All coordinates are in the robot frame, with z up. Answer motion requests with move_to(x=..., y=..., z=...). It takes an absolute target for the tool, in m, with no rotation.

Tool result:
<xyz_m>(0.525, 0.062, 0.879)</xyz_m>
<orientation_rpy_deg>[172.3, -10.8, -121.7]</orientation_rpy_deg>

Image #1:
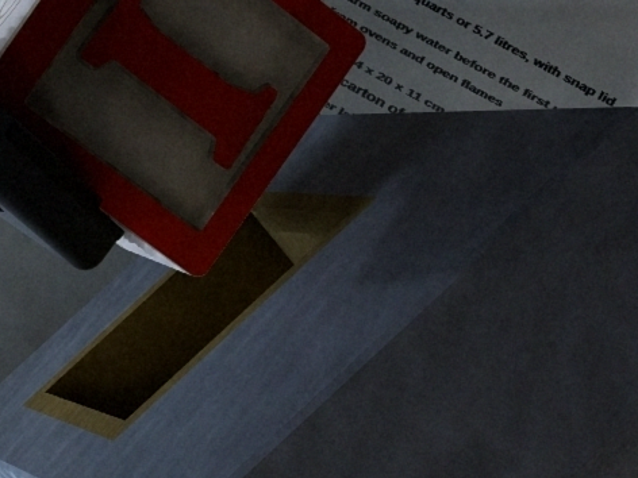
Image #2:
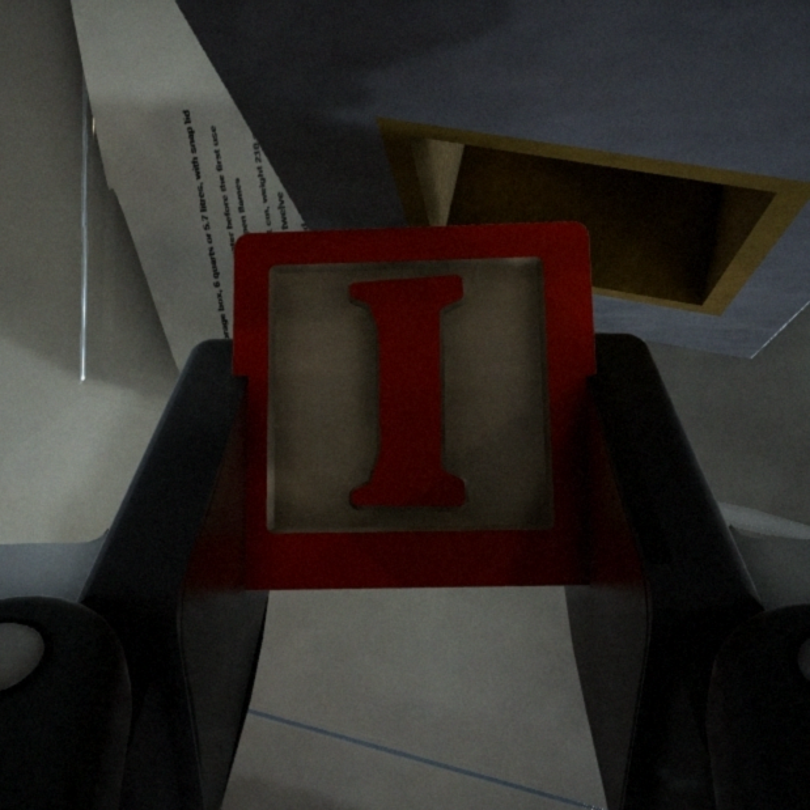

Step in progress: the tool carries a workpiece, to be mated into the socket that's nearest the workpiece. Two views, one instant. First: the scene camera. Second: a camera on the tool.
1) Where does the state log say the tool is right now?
(0.525, 0.062, 0.879)
